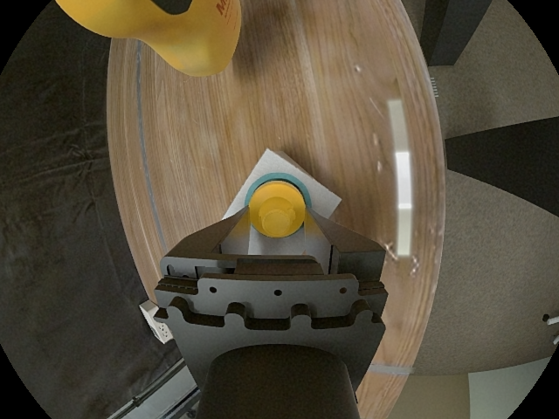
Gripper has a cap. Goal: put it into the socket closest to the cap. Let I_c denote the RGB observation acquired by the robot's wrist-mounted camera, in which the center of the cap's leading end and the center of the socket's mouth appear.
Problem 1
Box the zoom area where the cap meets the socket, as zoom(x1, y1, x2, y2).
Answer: zoom(230, 160, 340, 270)
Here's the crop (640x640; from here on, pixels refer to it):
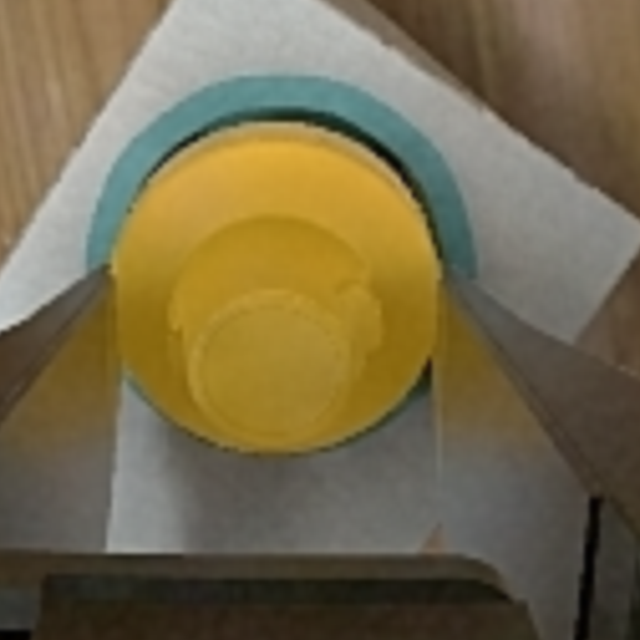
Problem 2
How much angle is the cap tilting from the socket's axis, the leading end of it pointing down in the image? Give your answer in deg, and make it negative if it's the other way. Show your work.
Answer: Leading end at (275, 277)
30 mm back along its center line: (271, 370)
If it were straight, that would be at (277, 331)
The difference has a component of 39.5 px down in the image
At about 9.37 px/mm, that's 39.5 / 9.37 = 4.2 mm
Its rear end leans asin(4.2 / 30) = 8° that way, so its leading end points up in the image
So: -8
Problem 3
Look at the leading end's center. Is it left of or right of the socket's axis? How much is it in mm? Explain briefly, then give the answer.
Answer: Leading end at (275, 277), socket at (280, 270)
Gap along the axis ≈ 3.2 mm
Pushed straight in, it lands at (275, 273)
Its miss has a component of 5.6 px left
Scale that way ≈ 7.75 px/mm
Offset = 5.6 / 7.75 = 0.7 mm
So: left, 0.7 mm
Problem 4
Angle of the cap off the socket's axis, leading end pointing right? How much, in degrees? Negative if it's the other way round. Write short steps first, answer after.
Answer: Leading end at (275, 277)
30 mm back along its center line: (271, 370)
If it were straight, that would be at (277, 331)
The difference has a component of 6.2 px left
At about 9.67 px/mm, that's 6.2 / 9.67 = 0.6 mm
Its rear end leans asin(0.6 / 30) = 1° that way, so its leading end points right
So: 1
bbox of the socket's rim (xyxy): [117, 107, 443, 425]
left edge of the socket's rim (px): (117, 270)
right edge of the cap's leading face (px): (434, 278)
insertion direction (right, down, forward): [-0.02, -0.20, 0.98]
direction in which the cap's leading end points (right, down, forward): [0.00, -0.33, 0.94]
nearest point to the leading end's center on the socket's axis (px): (281, 274)
